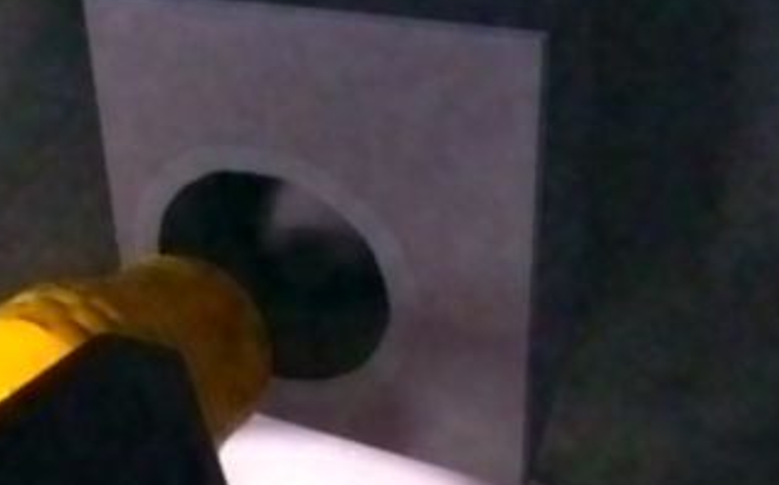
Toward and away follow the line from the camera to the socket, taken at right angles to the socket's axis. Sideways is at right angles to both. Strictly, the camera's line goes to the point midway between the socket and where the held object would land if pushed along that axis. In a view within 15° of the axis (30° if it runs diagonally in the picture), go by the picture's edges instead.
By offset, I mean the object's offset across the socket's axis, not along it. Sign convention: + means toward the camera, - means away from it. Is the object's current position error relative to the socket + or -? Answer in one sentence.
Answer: The error is -.
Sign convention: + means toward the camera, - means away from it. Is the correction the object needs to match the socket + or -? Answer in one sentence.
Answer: The correction is +.
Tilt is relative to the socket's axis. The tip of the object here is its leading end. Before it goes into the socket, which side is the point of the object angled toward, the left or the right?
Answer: It's angled toward the right.
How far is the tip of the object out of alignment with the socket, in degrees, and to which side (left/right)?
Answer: 13 degrees, right
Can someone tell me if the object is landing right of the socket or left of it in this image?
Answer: It's landing left of it.
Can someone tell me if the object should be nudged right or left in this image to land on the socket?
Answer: It should be nudged right.
